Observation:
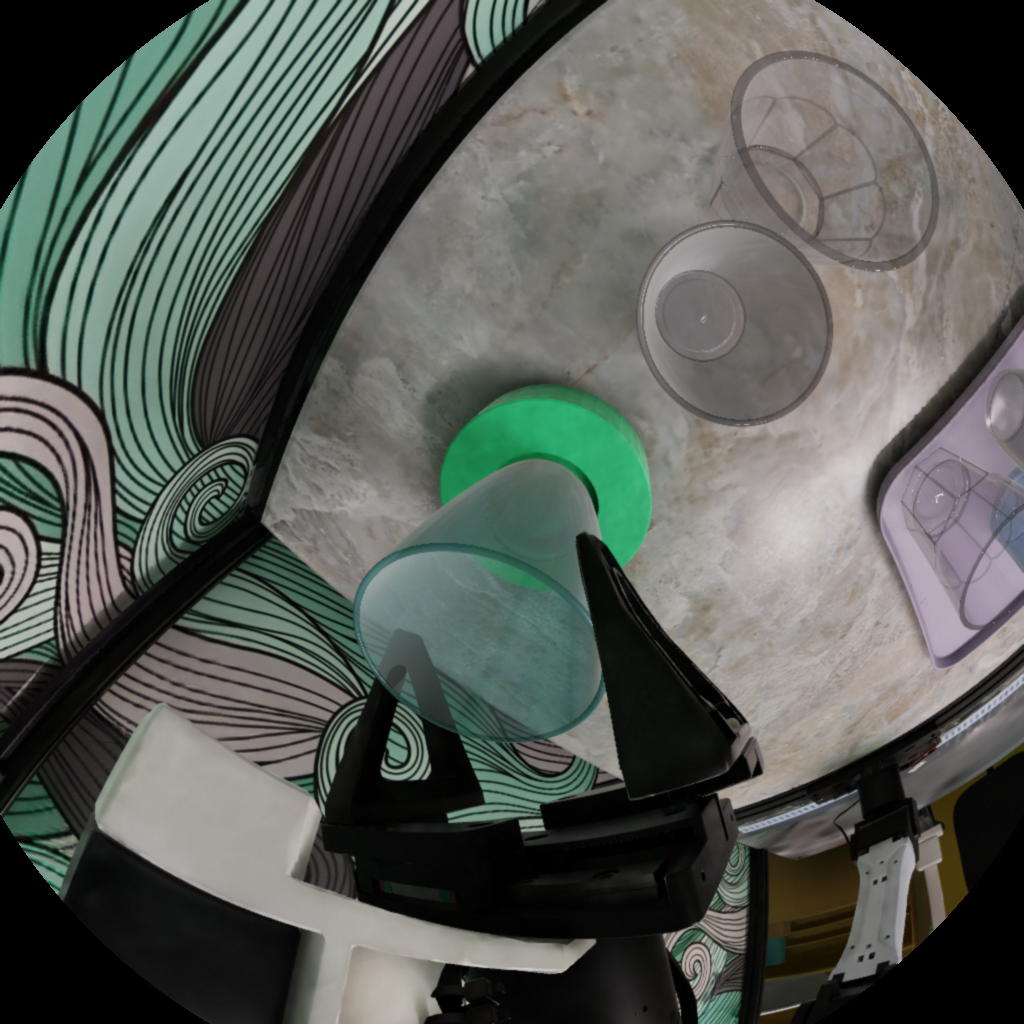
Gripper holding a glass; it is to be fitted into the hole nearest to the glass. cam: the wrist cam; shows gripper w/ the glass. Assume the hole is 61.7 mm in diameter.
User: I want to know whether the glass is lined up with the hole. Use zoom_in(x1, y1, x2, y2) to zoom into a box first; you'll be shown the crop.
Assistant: zoom_in(370, 410, 740, 780)
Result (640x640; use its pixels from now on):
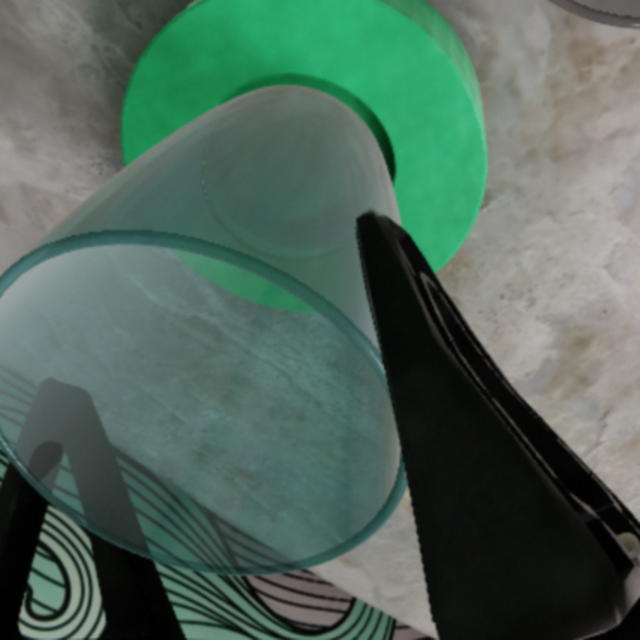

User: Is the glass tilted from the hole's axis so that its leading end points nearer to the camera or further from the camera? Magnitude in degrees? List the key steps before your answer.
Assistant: Leading end at (291, 172)
50 mm back along its center line: (257, 253)
If it were straight, that would be at (252, 269)
The difference has a component of 15.9 px nearer to the camera
At about 3.17 px/mm, that's 15.9 / 3.17 = 5.0 mm
Its back end leans asin(5.0 / 50) = 6° that way, so its leading end points further from the camera
Answer: 6 degrees further
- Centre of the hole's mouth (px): (295, 166)
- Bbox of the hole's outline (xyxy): [200, 73, 395, 249]
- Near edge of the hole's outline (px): (329, 81)
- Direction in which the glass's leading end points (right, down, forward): [0.22, -0.40, 0.89]
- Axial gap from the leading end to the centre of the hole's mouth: 3.3 mm
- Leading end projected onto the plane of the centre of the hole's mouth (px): (294, 167)
